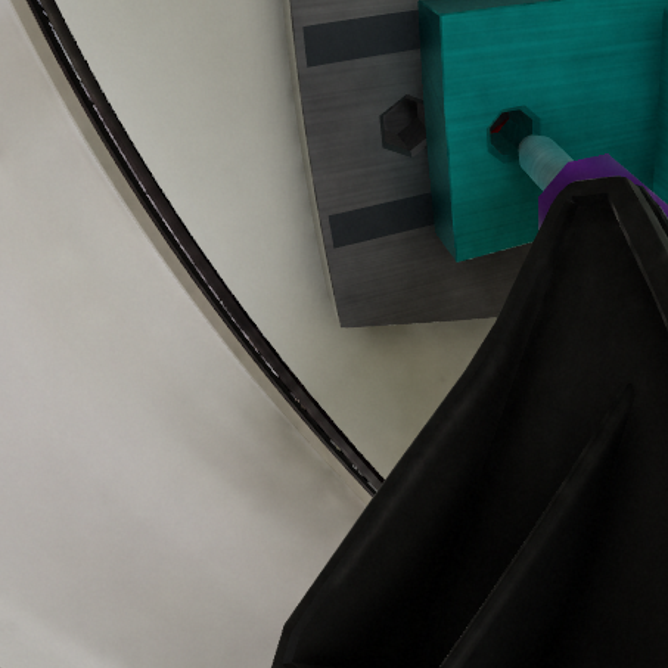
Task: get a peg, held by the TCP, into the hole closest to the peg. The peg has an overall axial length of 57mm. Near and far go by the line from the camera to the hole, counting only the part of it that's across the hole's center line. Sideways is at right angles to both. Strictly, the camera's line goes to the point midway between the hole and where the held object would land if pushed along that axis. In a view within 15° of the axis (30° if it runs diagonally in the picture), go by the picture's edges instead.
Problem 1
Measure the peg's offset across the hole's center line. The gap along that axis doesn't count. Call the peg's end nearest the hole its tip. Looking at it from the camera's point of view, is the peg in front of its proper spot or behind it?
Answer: behind

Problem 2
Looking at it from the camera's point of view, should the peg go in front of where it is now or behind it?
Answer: front

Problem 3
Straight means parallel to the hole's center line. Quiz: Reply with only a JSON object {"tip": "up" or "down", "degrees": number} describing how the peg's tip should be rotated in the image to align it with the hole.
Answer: {"tip": "down", "degrees": 3}
